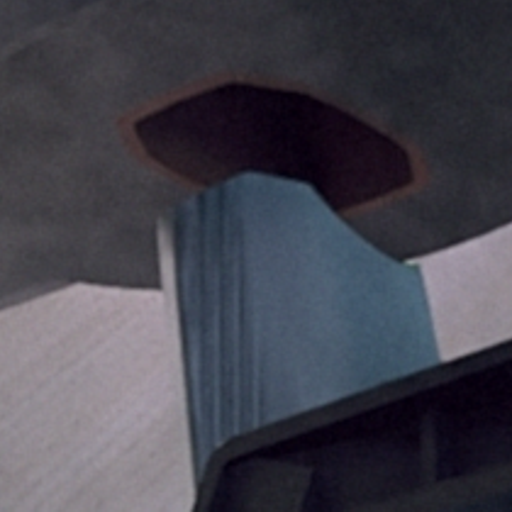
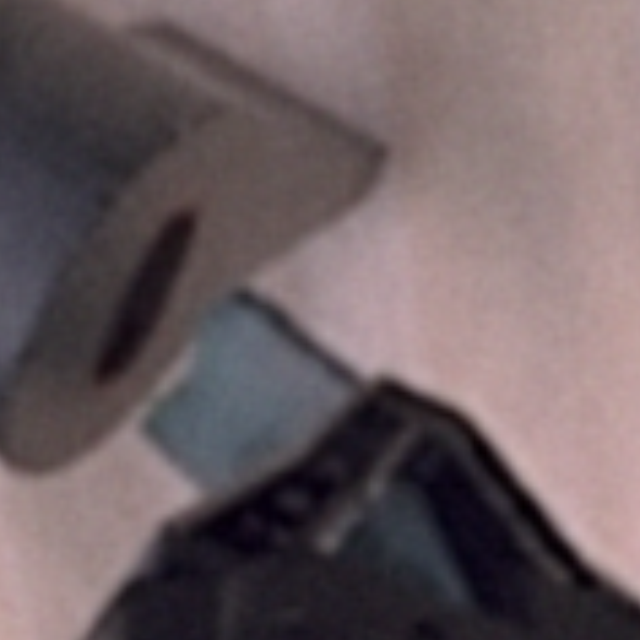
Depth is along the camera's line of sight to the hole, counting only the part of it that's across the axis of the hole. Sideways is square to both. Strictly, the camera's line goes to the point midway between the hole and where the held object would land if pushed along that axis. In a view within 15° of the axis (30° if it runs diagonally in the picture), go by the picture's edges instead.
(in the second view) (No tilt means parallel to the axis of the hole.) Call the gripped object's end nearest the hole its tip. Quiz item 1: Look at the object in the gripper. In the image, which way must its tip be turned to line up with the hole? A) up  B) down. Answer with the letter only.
B
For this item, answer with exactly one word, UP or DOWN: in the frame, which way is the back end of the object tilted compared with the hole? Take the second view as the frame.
DOWN
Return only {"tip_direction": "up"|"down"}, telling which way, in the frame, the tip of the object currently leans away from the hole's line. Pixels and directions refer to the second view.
{"tip_direction": "up"}
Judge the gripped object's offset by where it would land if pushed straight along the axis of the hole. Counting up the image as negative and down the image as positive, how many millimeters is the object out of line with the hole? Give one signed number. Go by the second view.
+3.0 mm
